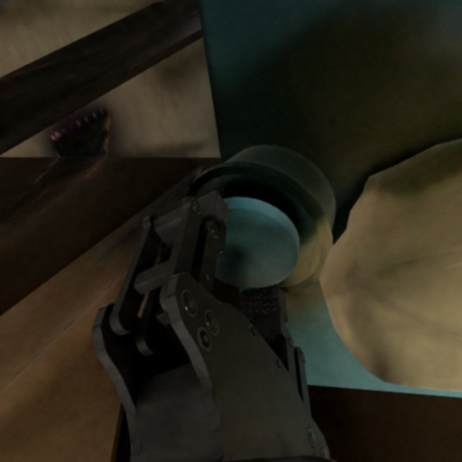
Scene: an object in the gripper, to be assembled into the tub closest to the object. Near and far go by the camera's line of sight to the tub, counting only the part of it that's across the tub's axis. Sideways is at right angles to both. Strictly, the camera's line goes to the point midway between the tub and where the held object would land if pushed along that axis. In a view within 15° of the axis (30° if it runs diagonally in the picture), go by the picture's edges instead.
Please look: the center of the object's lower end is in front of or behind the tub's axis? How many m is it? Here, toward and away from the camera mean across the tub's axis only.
0.0111 m in front

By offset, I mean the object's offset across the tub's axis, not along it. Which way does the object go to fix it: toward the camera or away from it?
Away from the camera, 11.1 mm.
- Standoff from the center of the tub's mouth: 0.0130 m
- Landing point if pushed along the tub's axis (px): (259,218)
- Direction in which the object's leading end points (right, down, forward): [0.20, -0.65, 0.73]
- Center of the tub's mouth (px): (252,235)

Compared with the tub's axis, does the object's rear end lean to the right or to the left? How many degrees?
12.6 degrees right

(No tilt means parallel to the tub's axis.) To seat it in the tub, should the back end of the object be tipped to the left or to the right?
left
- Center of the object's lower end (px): (247,236)
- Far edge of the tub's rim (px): (228,271)
